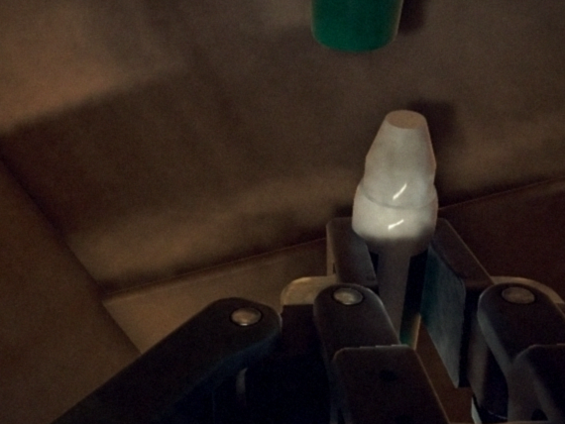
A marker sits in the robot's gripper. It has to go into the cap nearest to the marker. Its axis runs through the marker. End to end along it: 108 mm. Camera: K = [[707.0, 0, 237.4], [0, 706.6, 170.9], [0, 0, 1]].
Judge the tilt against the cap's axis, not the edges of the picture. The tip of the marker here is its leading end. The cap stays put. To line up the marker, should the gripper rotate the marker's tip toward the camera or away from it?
Rotate the tip 2.8° toward the camera.
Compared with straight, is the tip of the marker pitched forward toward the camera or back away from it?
The tip is pitched back away from the camera.
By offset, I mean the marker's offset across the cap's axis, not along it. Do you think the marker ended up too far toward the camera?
Yes
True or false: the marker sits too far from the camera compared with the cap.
False
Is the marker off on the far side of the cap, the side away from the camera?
No
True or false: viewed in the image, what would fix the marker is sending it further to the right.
False
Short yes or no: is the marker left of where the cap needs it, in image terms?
No
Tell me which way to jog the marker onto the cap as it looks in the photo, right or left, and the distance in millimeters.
Left, 11.7 millimeters
